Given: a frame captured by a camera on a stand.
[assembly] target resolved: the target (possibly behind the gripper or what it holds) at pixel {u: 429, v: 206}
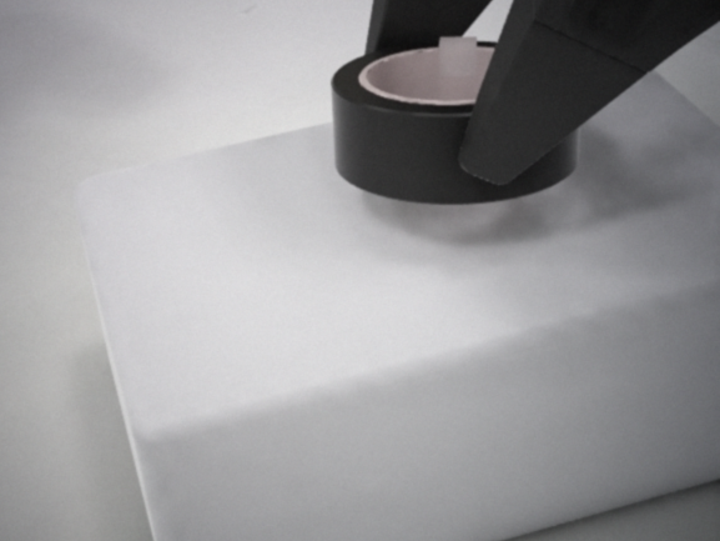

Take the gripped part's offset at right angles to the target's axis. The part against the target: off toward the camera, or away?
away

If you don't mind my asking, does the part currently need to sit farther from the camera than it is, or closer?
closer

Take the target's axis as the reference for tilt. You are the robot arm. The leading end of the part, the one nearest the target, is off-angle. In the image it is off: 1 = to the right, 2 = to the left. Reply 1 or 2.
2

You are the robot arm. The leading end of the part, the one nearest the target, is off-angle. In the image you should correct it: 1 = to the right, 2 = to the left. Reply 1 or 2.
1

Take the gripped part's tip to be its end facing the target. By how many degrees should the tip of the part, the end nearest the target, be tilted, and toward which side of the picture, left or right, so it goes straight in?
2.9° to the right

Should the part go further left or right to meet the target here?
left

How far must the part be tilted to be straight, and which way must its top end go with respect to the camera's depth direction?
9.3 degrees, top end toward the camera

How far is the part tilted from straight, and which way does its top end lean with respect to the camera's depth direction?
9.3 degrees, top end away from the camera

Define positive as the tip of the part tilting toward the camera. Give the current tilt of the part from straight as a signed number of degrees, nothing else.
9.3
